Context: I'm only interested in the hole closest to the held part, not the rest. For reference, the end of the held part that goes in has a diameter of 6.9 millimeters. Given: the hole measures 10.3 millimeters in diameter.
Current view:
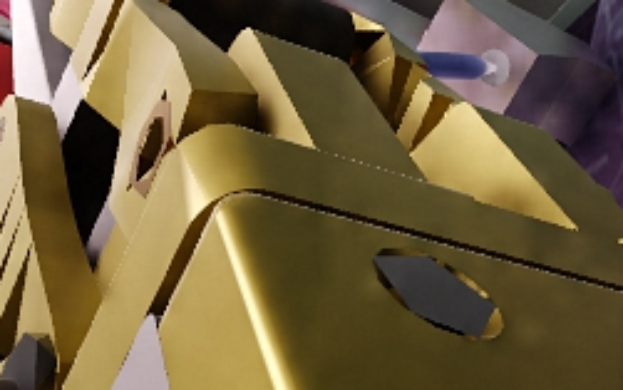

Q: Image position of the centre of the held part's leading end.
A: [494, 68]

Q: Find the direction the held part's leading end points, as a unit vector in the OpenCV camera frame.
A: [0.53, 0.06, 0.85]

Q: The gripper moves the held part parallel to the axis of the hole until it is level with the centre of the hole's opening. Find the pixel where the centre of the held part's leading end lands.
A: [498, 68]

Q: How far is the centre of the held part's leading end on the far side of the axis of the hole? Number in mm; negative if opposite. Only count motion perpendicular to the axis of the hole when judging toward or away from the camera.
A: -2

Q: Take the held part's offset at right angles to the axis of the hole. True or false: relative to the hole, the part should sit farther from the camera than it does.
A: True

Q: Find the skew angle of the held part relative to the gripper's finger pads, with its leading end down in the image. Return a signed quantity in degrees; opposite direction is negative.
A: 0.3

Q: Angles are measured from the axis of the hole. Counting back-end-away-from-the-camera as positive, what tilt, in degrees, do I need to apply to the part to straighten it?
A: 4.2 degrees

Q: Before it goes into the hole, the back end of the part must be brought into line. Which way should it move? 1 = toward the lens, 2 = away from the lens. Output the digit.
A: 2

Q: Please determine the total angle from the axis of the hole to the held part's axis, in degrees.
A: 4.2 degrees
